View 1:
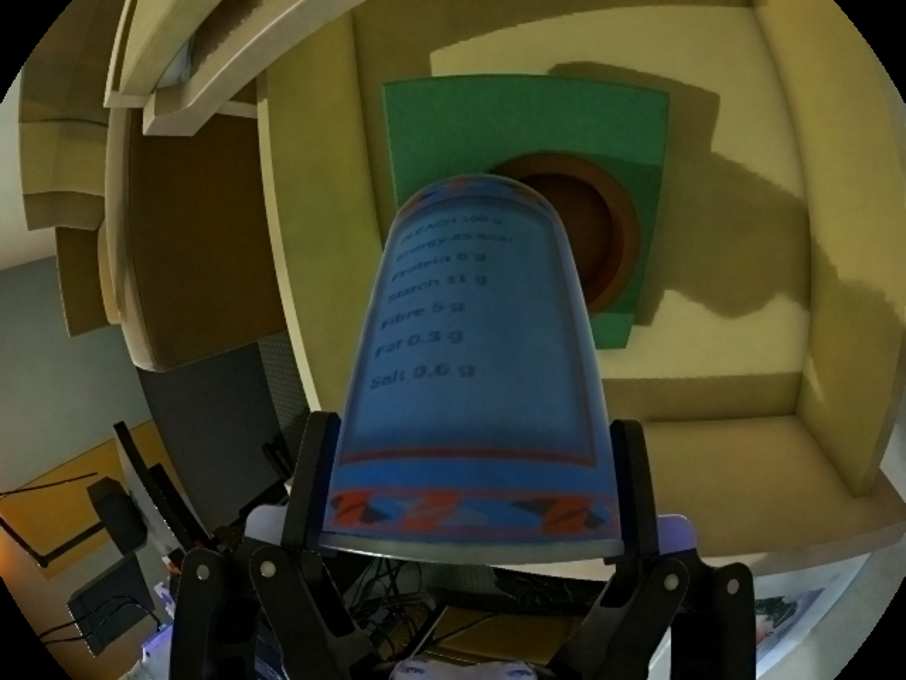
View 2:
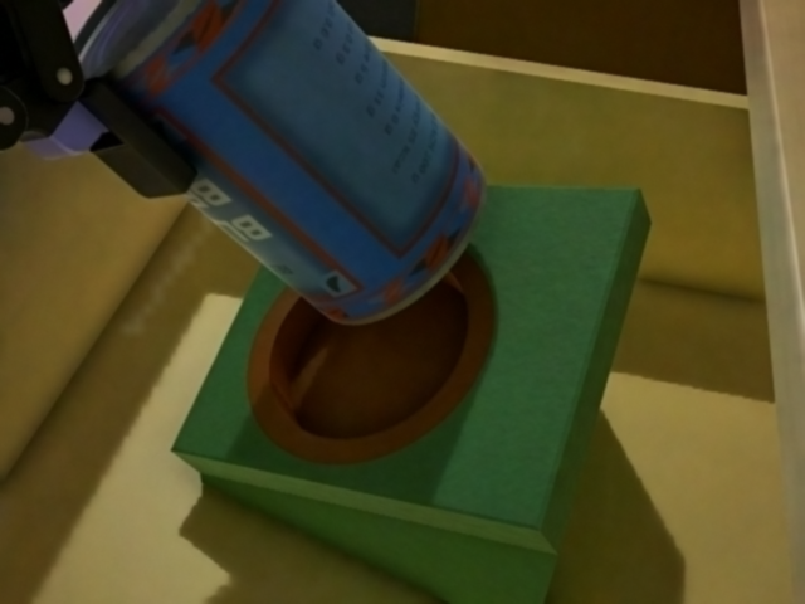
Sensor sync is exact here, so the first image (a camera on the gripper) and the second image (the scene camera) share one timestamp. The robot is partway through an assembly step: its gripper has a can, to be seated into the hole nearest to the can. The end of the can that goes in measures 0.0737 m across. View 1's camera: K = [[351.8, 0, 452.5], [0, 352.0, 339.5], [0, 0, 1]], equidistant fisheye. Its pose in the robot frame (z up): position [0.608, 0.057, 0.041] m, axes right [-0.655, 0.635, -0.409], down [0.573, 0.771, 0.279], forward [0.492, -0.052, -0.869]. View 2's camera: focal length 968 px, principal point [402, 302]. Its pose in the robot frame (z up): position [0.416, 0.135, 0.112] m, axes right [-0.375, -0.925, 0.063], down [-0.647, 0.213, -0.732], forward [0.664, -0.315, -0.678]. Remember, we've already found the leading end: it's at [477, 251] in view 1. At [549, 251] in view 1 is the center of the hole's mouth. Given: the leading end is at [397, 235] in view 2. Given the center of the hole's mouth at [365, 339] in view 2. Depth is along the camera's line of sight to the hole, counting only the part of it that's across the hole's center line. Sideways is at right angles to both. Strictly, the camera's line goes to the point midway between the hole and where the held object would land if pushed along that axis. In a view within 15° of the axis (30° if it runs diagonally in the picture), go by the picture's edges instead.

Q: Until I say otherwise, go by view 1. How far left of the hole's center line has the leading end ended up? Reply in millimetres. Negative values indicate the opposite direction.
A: 30.4
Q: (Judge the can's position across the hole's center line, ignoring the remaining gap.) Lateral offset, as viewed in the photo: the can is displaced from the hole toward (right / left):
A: Left
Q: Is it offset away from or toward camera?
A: Toward
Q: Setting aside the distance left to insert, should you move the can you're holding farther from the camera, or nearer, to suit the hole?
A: Farther
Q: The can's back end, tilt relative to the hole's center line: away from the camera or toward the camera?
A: Away
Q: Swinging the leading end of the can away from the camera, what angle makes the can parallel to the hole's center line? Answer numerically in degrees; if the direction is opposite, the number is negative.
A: 16
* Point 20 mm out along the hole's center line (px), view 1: [557, 271]
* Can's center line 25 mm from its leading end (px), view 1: [477, 295]
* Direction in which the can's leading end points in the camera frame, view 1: [0.05, -0.81, 0.58]
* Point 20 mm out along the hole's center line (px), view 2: [339, 308]
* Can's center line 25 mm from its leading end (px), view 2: [351, 190]
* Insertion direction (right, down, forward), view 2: [0.39, 0.54, 0.75]
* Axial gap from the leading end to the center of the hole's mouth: 15.4 mm
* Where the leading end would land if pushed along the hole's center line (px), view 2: [415, 261]
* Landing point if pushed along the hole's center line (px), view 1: [477, 238]
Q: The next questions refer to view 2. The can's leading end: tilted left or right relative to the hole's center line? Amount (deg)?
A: 10° right
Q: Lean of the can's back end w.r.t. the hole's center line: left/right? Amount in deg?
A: 10° left
